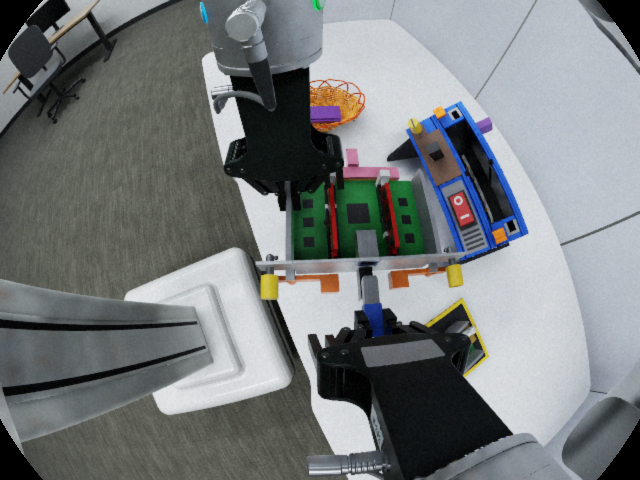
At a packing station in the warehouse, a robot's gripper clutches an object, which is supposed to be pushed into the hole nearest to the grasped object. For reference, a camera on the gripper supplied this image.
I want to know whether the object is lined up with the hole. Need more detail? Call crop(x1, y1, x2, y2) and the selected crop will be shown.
crop(320, 240, 420, 340)
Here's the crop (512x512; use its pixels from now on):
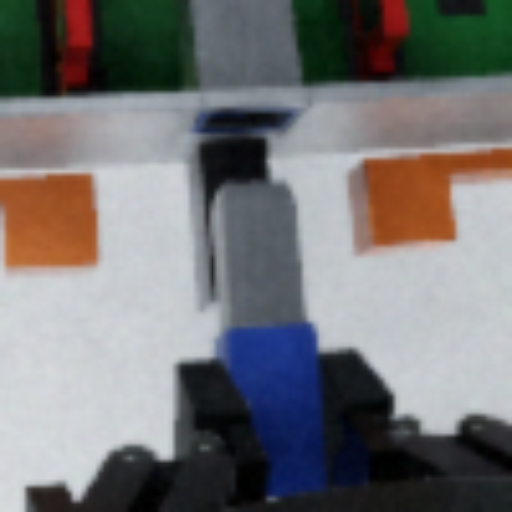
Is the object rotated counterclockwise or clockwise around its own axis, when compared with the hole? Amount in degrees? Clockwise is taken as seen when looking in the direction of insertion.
Hard to tell from this view: probably between 28° clockwise and 4° counterclockwise. I'd look again from closer, or from another side.
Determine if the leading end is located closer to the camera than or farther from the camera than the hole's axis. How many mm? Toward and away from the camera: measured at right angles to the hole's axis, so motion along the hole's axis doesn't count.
Unclear from this view: somewhere between 8 mm closer and 6 mm farther. I'd look again from closer, or from another side.
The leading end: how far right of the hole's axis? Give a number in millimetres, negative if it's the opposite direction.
0
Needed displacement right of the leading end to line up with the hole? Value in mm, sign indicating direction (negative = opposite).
0
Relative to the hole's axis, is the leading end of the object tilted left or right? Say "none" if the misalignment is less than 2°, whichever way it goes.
none
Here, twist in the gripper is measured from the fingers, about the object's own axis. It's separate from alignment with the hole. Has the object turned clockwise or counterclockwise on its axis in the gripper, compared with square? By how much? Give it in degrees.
Can't tell exactly from this view: somewhere between 6° clockwise and 26° counterclockwise. I'd look again from closer, or from another side.
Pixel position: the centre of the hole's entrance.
(245, 122)
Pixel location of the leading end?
(250, 187)
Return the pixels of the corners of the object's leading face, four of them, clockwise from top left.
(221, 182), (290, 179), (278, 191), (212, 194)
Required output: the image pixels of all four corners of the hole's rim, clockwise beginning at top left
(211, 115), (291, 112), (277, 128), (201, 131)
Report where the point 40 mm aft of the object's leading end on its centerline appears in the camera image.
(270, 439)
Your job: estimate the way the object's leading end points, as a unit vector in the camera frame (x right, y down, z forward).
[-0.04, -0.93, 0.37]
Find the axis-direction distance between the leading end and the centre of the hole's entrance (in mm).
12 mm
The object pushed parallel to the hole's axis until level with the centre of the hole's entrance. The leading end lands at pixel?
(244, 116)
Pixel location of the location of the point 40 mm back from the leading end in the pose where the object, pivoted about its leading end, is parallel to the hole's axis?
(269, 439)
